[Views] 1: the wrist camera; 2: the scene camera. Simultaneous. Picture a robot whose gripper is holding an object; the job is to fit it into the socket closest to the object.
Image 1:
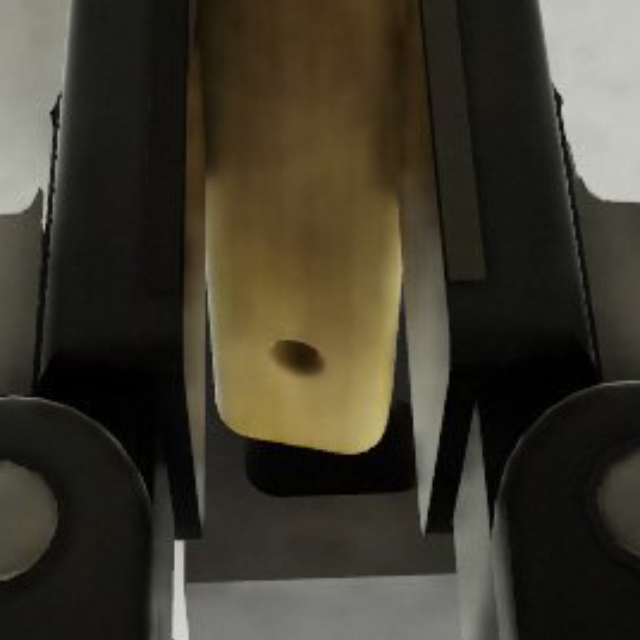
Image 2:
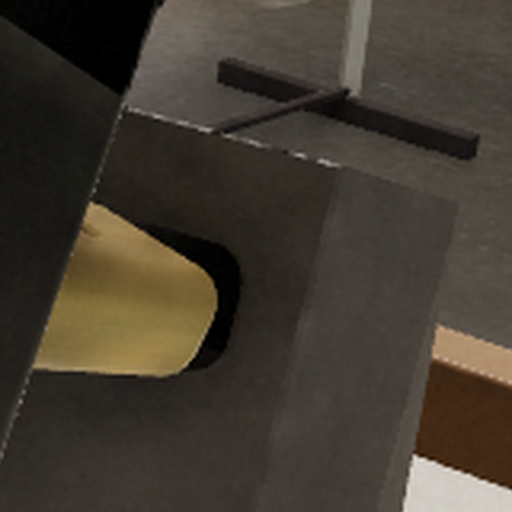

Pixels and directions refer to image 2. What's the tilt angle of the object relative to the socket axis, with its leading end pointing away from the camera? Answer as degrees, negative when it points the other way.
0

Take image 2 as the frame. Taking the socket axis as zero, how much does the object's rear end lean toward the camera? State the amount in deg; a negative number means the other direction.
0

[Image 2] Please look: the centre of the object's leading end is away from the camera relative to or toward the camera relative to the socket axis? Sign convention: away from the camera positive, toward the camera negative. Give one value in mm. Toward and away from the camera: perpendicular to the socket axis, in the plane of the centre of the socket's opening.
-2.5

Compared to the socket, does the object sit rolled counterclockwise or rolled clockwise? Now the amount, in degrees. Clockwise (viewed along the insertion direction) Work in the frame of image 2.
Clockwise, 14°

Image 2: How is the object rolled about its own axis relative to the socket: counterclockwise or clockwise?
Clockwise
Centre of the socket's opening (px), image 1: [334, 445]
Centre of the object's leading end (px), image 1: [304, 415]
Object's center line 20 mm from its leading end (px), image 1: [304, 252]
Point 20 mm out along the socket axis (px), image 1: [339, 289]
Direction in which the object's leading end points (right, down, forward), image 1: [0.04, 0.71, 0.70]
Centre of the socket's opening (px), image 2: [143, 289]
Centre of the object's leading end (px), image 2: [142, 291]
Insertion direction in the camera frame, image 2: [0.33, -0.08, 0.94]
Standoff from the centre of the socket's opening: 4.7 mm
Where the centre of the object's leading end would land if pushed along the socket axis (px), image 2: [174, 296]
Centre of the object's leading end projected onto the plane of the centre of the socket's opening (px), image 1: [304, 448]
